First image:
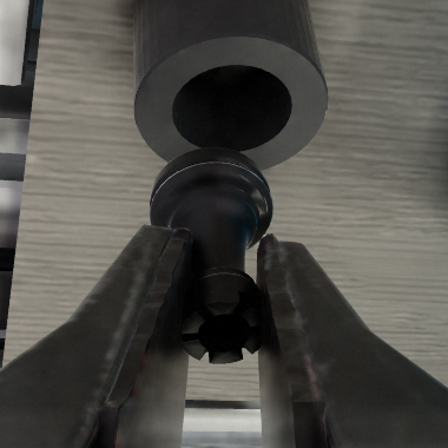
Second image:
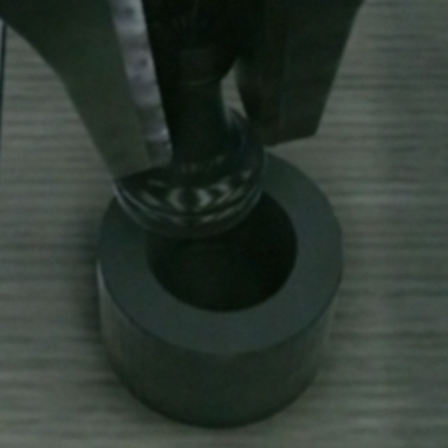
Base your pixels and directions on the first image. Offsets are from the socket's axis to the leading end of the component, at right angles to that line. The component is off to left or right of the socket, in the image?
Left

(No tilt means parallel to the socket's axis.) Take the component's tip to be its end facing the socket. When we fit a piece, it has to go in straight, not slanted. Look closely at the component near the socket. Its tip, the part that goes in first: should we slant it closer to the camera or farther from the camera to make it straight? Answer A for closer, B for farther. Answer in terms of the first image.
A
